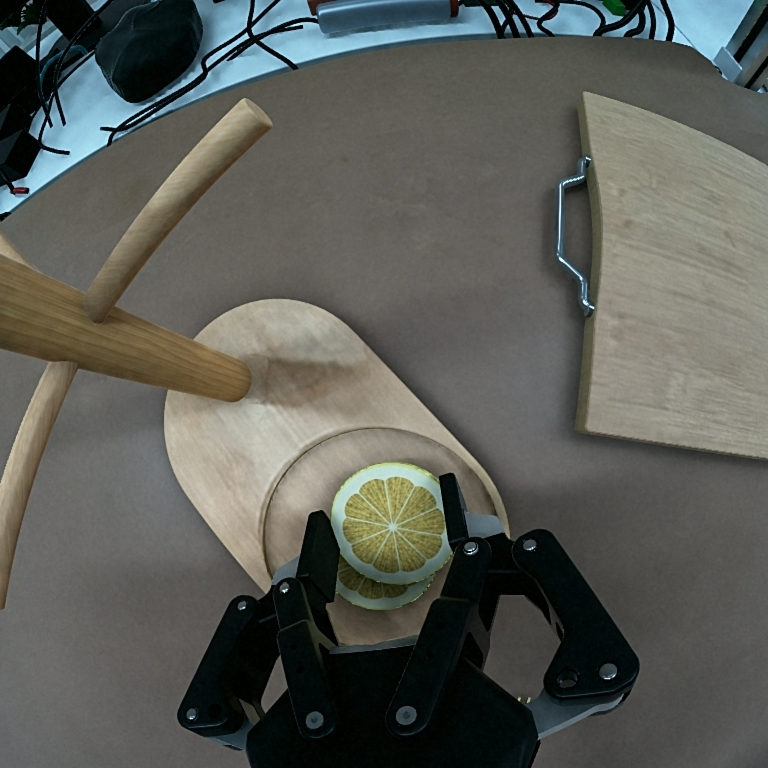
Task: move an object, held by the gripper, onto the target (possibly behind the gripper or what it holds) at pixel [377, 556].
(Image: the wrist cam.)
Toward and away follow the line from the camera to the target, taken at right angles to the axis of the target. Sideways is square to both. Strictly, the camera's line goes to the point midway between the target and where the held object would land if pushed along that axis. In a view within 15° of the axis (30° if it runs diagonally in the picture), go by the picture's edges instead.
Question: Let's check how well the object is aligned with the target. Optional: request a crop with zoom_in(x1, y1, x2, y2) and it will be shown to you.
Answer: zoom_in(300, 320, 590, 610)
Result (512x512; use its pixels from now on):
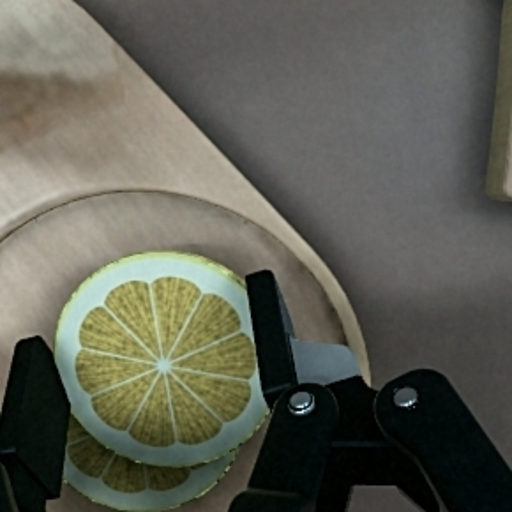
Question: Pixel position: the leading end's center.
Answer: (166, 360)
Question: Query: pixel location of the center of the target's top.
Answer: (136, 417)
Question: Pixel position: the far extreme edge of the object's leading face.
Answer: (129, 451)
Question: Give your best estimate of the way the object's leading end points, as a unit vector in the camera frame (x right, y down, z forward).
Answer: [0.20, 0.02, 0.98]
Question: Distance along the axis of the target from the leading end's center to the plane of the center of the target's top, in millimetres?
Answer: 6.7 mm
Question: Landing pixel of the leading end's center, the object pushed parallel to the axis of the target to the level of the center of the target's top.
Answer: (168, 355)
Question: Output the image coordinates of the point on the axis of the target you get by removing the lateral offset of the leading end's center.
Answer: (133, 424)
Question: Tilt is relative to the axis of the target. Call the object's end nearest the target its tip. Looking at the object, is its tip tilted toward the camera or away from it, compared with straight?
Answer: toward
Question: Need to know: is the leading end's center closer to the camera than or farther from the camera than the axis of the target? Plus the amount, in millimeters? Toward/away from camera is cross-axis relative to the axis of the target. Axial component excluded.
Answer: closer, 19.7 mm
